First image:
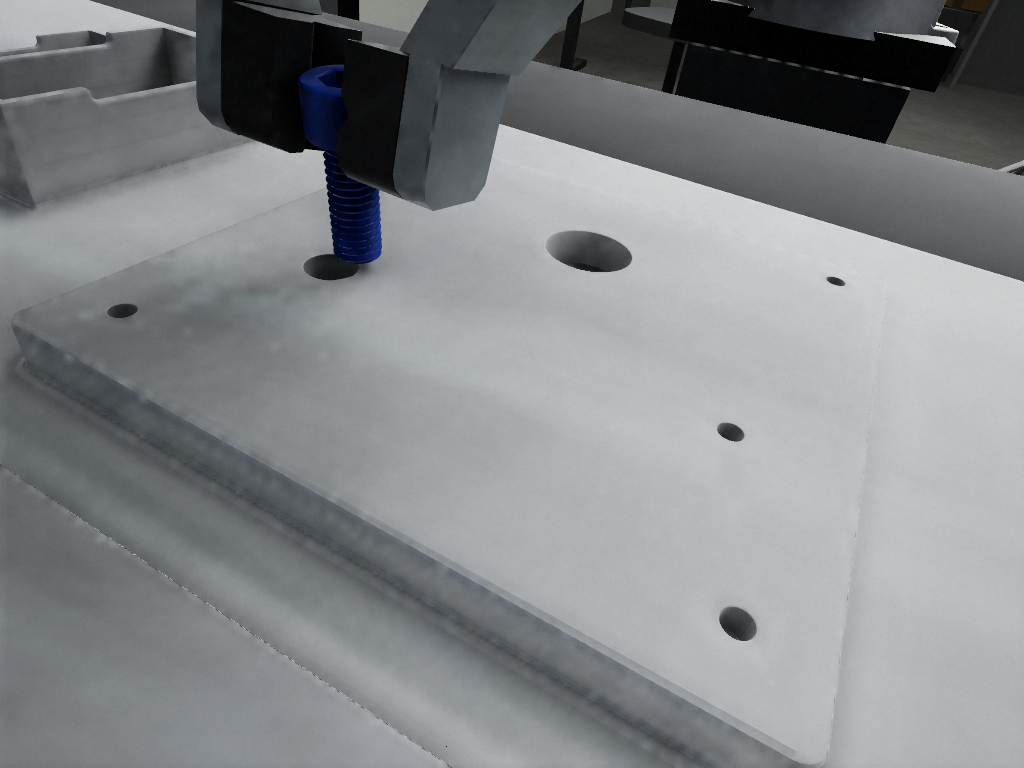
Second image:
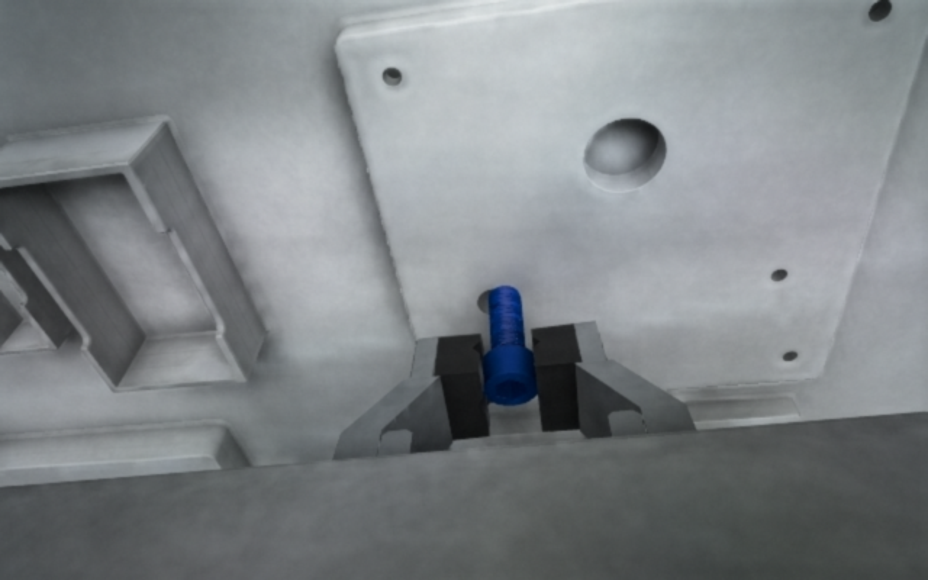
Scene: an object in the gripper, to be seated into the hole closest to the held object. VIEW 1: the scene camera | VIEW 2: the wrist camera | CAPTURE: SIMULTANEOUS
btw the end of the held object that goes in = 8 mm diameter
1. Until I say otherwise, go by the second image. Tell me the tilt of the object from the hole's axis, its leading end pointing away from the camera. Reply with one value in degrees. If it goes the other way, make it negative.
-6
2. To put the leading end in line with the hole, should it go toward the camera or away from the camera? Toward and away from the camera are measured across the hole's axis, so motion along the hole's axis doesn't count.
away
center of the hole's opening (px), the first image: [331, 266]
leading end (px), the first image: [358, 251]
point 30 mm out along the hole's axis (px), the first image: [321, 77]
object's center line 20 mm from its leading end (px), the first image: [349, 136]
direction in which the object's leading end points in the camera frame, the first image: [-0.10, 0.72, 0.69]
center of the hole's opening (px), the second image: [495, 303]
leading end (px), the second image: [504, 297]
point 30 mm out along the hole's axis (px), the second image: [496, 392]
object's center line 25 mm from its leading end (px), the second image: [510, 378]
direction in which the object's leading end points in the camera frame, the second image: [-0.01, -0.71, 0.70]
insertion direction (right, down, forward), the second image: [0.03, -0.64, 0.76]
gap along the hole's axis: 2.3 mm
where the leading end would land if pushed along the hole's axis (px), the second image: [504, 291]
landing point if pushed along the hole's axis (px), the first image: [358, 263]
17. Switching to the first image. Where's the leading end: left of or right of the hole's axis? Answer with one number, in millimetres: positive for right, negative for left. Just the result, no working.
4.6
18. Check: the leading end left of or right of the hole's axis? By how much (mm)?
right, 4.6 mm
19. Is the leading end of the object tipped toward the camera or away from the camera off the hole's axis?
away
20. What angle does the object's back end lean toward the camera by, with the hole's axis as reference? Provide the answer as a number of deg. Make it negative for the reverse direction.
5
